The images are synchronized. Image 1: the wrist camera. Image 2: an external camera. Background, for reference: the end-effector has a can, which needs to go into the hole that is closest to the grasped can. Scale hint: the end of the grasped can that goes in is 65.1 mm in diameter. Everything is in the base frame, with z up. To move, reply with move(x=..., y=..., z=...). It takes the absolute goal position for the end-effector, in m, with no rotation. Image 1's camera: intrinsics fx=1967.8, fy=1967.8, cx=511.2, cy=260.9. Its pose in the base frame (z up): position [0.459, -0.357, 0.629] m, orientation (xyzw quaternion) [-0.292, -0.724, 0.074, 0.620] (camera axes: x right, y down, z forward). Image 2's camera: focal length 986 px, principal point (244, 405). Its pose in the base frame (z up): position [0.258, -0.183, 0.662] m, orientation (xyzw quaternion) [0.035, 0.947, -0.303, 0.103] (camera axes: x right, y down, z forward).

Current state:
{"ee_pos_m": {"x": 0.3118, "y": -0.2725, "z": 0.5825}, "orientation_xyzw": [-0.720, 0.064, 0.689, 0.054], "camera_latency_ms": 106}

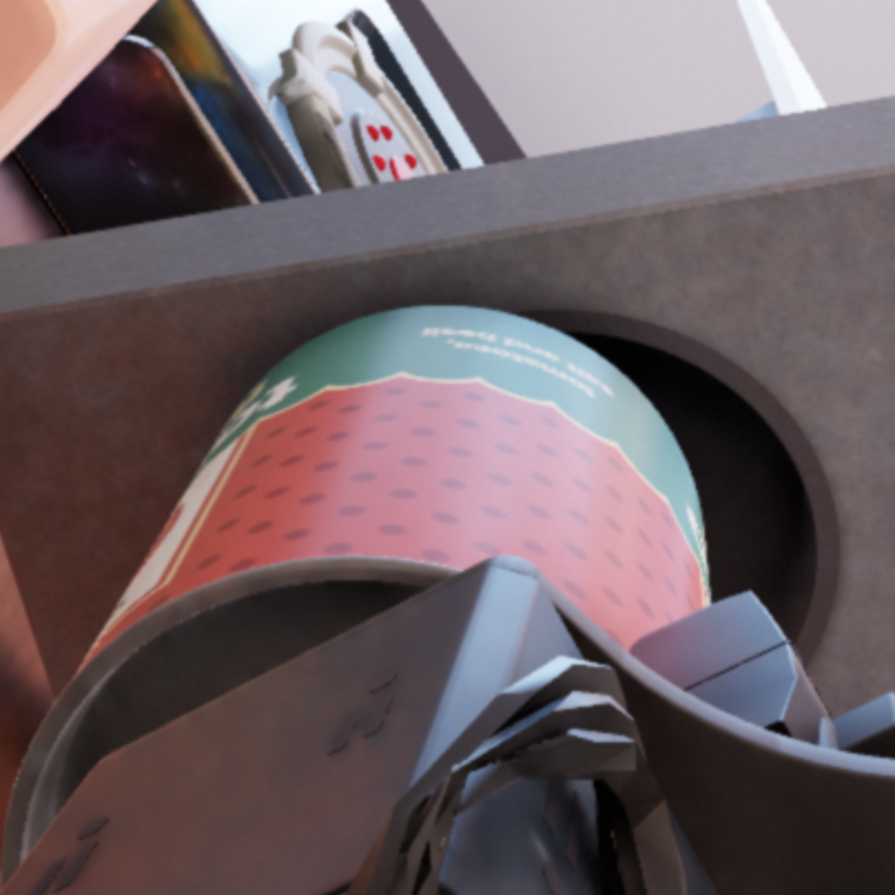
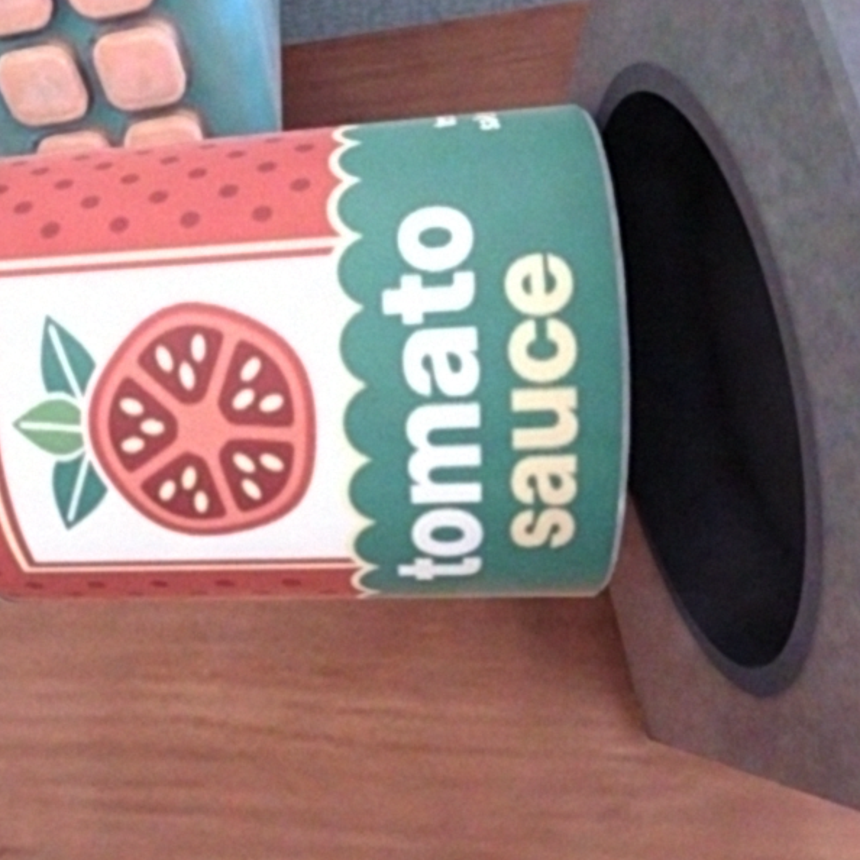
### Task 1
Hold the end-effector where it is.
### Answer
move(x=0.3118, y=-0.2725, z=0.5825)

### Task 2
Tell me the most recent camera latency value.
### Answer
106 ms

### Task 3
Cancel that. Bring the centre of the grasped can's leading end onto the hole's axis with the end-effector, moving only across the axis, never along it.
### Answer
move(x=0.3109, y=-0.2597, z=0.5912)
